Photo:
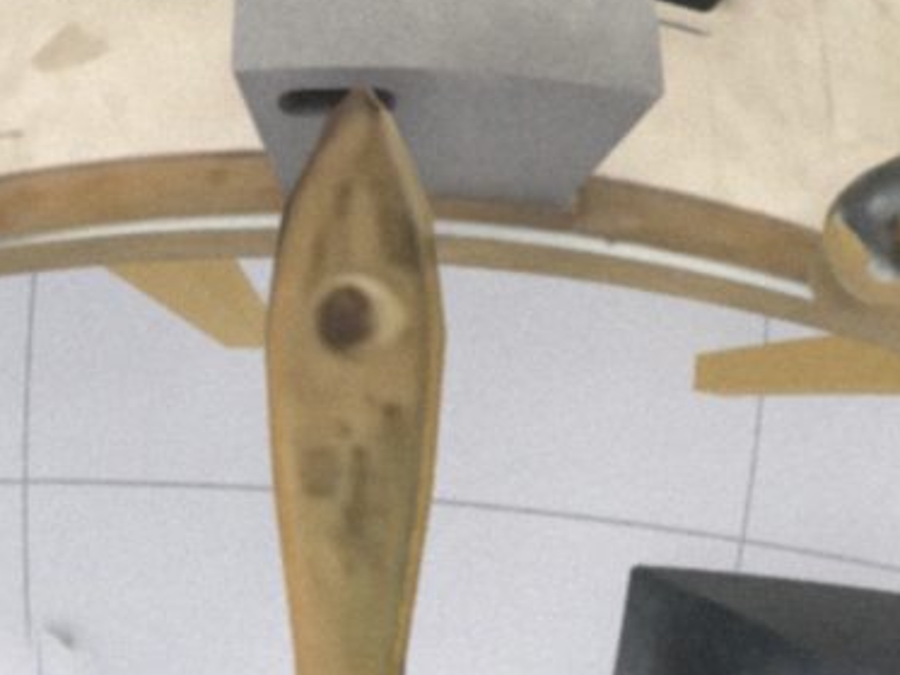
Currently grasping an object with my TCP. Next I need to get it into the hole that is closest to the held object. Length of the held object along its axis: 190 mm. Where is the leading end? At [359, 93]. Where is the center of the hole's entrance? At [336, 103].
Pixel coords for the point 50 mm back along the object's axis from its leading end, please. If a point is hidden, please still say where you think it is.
[355, 452]

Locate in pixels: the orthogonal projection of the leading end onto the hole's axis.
[336, 115]

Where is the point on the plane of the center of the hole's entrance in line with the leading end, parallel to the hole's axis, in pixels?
[359, 79]

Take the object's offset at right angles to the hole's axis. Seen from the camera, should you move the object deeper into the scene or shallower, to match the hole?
Deeper

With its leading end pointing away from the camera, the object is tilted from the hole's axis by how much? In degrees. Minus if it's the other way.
1
